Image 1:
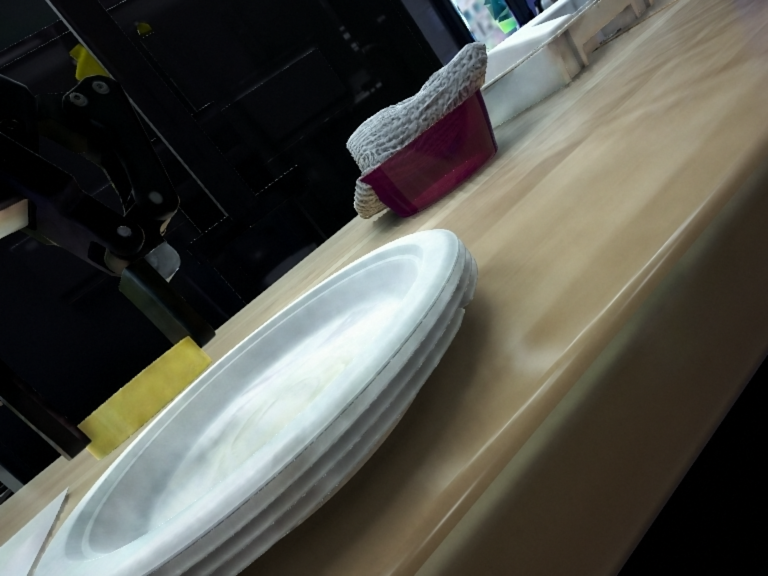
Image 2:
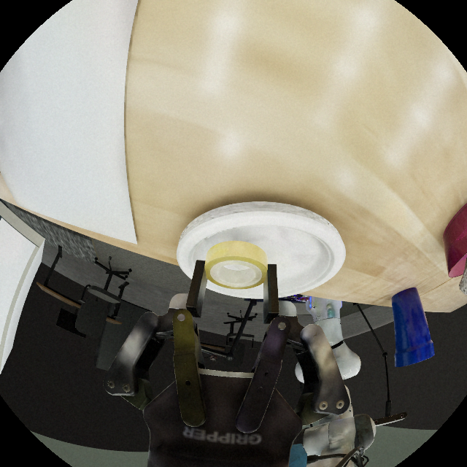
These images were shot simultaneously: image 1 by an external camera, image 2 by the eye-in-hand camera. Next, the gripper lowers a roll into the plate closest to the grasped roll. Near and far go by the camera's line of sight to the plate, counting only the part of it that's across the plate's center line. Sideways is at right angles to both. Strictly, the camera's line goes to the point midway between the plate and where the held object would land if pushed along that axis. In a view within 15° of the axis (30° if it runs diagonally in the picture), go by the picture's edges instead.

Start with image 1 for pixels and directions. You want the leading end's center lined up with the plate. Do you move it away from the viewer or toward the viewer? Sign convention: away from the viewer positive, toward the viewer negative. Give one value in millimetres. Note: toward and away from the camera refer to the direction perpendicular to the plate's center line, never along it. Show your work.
Image 1: leading end at x=159, y=407, plate at x=259, y=367
Image 2: leading end at x=236, y=260, plate at x=262, y=272
Let g be the gap along the axis, d the offset away from image 1's camera, and s the offset to the right in image 1
s ≈ -31.2 mm
In image 1 it looks 12.2 mm out along the axis: 0.98 g + 0.2 d + 0.02 s = 12.2
In image 2 it looks -8.5 mm out along the axis: 0.9 g - 0.41 d + 0.18 s = -8.5
Solving: g = 8.0 mm, d = 24.7 mm
Answer: -24.7

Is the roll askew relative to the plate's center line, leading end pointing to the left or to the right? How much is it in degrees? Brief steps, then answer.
Leading end at x=159, y=407
10 mm back along its center line: x=139, y=386
If it were straight, that would be at x=139, y=386
The difference has a component of 0.4 px to the left
At about 3.29 px/mm, that's 0.4 / 3.29 = 0.1 mm
Its back end leans asin(0.1 / 10) = 1° that way, so its leading end points to the right
Answer: right, 1°

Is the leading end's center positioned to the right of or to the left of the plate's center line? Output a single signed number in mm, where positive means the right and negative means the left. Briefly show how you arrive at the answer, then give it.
Leading end at x=159, y=407, plate at x=259, y=367
Gap along the axis ≈ 8.1 mm
Pushed straight in, it lands at x=176, y=423
Its miss has a component of 99.3 px to the left
Scale that way ≈ 3.18 px/mm
Offset = 99.3 / 3.18 = 31.2 mm
Answer: -31.2

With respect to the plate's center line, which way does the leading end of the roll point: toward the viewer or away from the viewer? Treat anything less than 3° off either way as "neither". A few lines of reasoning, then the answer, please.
If it were straight, the roll would be seen about 83° from end-on
It's seen about 88° from end-on
Its back end leans 88 - 83 = 5° away from the viewer, so its leading end points toward the viewer
Answer: toward
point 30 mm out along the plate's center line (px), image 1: x=196, y=297
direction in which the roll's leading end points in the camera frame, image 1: [0.64, 0.75, 0.16]
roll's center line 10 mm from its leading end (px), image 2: x=236, y=271
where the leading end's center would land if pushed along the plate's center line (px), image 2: x=237, y=251
